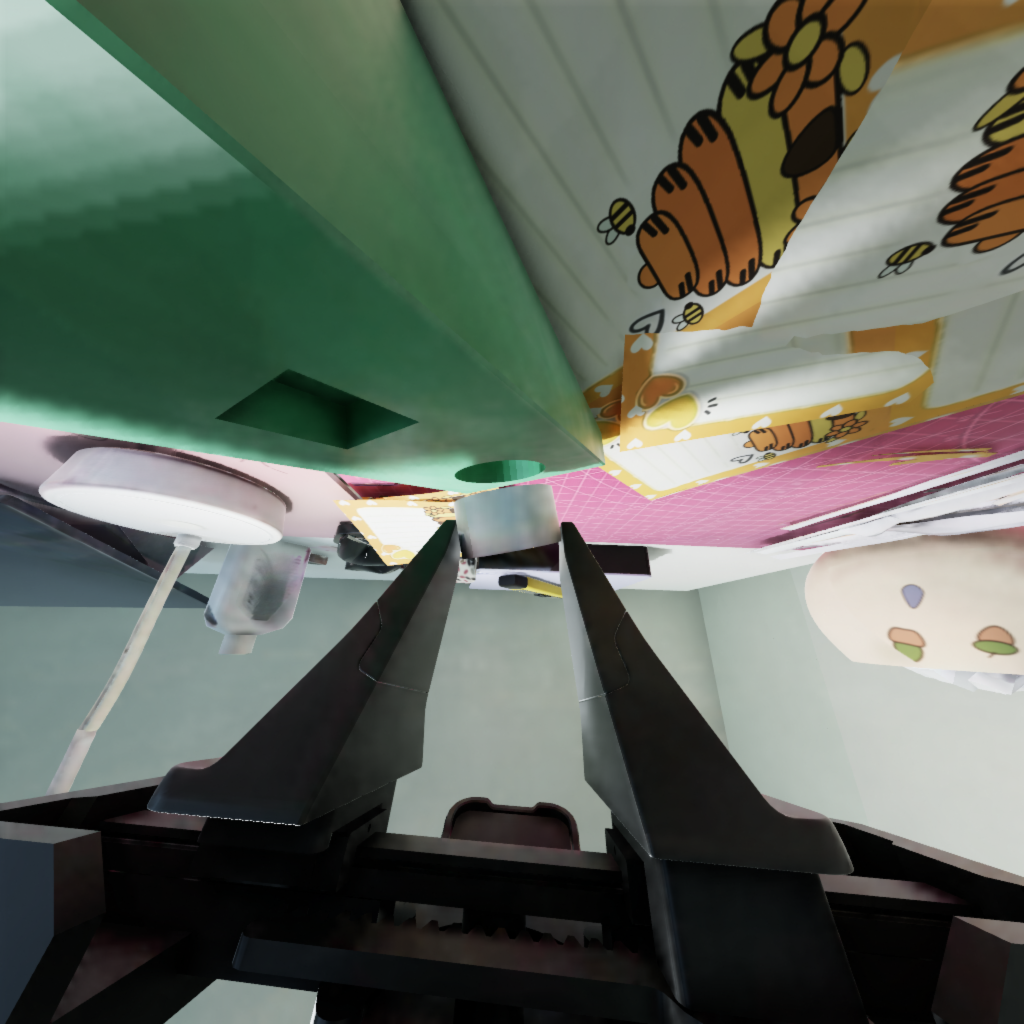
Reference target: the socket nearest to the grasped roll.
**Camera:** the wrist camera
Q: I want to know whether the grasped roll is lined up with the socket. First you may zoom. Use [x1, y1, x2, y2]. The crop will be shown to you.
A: [420, 400, 600, 580]
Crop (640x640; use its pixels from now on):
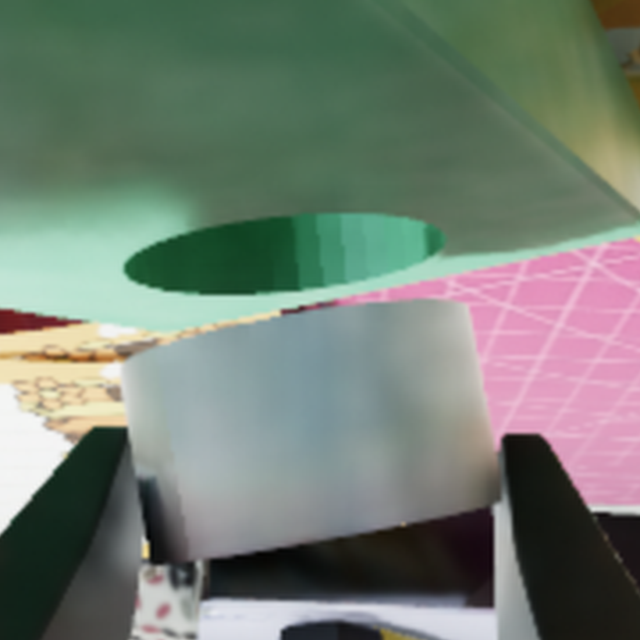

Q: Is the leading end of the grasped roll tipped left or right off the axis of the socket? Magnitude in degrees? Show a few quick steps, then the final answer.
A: Leading end at (295, 342)
10 mm back along its center line: (312, 442)
If it were straight, that would be at (305, 443)
The difference has a component of 7.9 px right
At about 10.26 px/mm, that's 7.9 / 10.26 = 0.8 mm
Its tail end leans asin(0.8 / 10) = 5° that way, so its leading end points left
=> 5° left

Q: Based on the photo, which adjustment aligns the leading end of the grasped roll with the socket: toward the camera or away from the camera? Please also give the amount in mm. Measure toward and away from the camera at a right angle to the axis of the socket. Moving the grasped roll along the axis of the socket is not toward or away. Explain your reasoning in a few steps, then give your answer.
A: Leading end at (295, 342), socket at (285, 260)
Gap along the axis ≈ 10.9 mm
Pushed straight in, it lands at (284, 234)
Its miss has a component of 25.5 px toward the camera
Scale that way ≈ 2.33 px/mm
Offset = 25.5 / 2.33 = 10.9 mm
=> 10.9 mm away
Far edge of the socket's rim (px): (288, 292)
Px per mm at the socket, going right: 9.1
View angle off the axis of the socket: 77°
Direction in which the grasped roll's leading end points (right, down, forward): [-0.18, -0.98, 0.08]
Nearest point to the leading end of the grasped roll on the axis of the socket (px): (295, 358)
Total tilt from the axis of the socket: 4°
